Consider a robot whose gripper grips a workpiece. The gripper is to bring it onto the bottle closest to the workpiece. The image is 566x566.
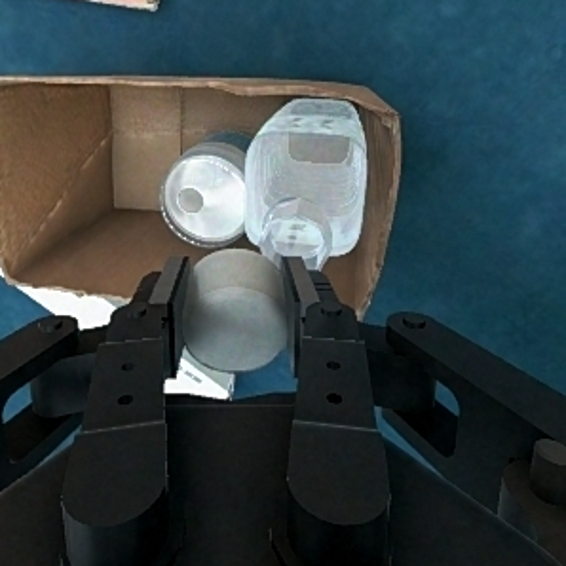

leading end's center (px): (235, 289)
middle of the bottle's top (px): (294, 247)
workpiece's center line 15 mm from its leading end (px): (235, 321)
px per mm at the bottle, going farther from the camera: 2.5
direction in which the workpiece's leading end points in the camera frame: [-0.01, -0.43, 0.90]
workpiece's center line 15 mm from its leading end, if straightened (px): (224, 315)
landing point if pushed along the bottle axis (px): (249, 258)
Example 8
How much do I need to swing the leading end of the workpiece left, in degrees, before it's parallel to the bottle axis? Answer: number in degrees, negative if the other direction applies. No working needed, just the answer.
-14
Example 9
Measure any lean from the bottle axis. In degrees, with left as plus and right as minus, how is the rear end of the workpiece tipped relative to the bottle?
-14°
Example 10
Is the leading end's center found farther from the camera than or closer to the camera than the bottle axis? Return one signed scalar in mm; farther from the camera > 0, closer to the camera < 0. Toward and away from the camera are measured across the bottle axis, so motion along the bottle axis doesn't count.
10
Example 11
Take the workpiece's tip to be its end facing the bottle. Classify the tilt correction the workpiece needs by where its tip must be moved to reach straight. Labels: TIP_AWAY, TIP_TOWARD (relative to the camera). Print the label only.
TIP_AWAY
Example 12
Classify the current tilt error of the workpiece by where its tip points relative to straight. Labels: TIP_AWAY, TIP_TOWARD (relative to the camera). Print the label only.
TIP_TOWARD
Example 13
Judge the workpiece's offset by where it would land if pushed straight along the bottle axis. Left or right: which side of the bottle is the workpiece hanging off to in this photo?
left
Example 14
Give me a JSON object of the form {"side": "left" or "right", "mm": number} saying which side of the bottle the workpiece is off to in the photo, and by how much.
{"side": "left", "mm": 14}
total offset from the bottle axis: 18 mm
